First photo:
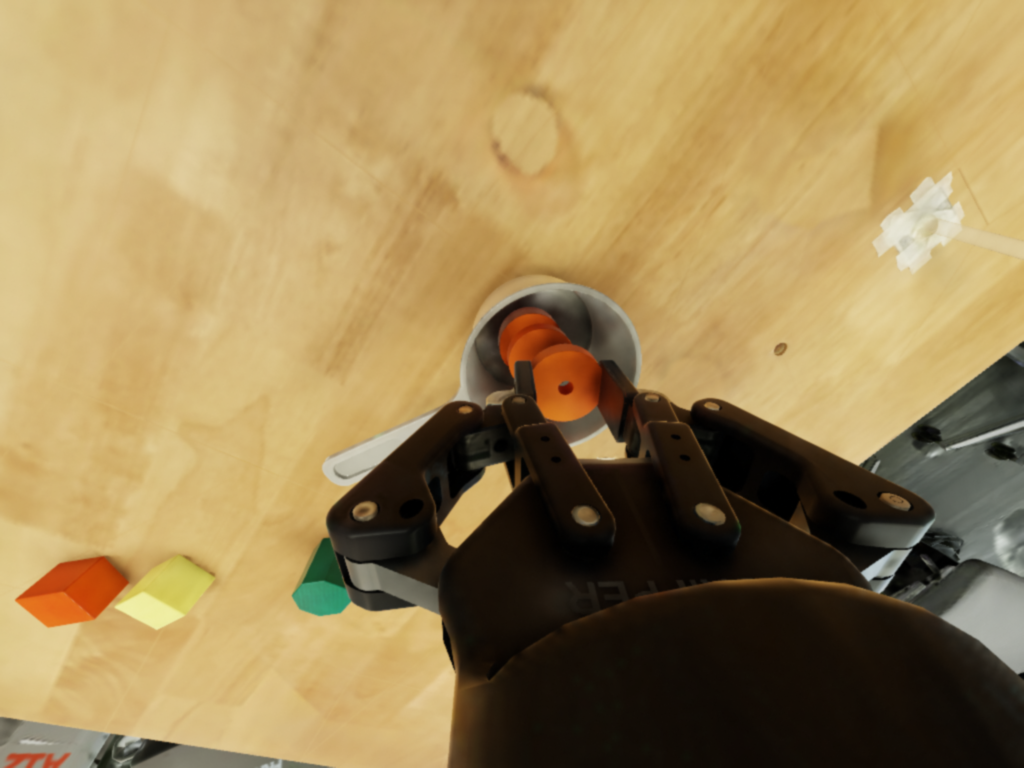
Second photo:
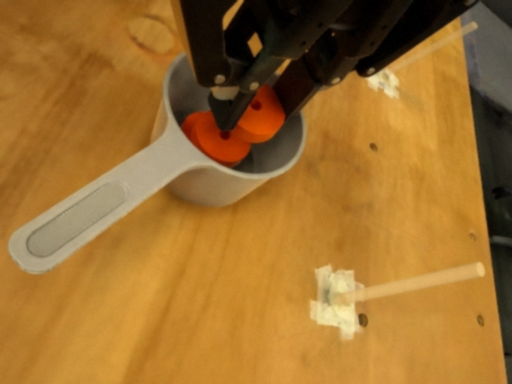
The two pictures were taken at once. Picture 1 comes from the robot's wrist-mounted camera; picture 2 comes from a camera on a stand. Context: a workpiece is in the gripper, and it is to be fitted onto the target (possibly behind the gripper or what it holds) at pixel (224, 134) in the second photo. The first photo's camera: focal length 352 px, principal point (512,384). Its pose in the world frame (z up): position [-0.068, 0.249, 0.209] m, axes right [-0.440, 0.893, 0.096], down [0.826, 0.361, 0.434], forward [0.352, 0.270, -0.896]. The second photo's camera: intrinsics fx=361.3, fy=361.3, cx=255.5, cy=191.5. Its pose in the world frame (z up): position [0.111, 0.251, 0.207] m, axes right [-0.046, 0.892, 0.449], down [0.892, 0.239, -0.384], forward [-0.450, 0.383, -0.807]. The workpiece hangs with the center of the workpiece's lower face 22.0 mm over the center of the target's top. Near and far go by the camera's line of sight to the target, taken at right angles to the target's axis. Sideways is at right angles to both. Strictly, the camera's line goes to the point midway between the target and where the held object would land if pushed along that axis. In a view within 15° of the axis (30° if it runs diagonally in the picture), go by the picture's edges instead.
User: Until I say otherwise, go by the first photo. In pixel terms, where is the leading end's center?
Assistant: (562,379)

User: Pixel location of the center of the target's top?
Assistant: (542,361)

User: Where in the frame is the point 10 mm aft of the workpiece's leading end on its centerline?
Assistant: (565,388)

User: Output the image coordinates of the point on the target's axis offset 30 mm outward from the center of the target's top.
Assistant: (553,385)

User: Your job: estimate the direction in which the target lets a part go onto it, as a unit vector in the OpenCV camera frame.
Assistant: [-0.10, -0.43, 0.90]

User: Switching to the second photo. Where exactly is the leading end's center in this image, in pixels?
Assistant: (249,115)

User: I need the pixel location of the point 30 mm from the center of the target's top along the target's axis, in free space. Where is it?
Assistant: (245,106)

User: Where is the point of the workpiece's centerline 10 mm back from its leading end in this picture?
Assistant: (255,104)

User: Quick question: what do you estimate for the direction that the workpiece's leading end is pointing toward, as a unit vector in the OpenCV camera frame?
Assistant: [-0.39, 0.38, 0.84]

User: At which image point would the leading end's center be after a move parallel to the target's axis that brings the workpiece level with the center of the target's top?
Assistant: (233,134)

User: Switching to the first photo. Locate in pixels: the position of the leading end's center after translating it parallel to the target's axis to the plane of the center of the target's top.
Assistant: (553,362)

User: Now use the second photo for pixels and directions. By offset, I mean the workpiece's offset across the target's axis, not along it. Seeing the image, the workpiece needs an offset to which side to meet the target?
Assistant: The left

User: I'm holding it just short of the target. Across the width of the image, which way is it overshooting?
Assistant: To the right.

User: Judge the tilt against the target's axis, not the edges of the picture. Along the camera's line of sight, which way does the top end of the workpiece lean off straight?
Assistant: Toward the camera

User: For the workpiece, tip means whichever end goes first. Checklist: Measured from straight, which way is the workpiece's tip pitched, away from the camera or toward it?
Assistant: The tip is pitched 3° away from the camera.

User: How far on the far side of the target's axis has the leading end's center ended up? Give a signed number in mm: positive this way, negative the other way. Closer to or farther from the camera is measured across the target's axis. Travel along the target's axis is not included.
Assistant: 4.4

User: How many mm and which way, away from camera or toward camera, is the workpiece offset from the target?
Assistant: 4.4 mm away from the camera.
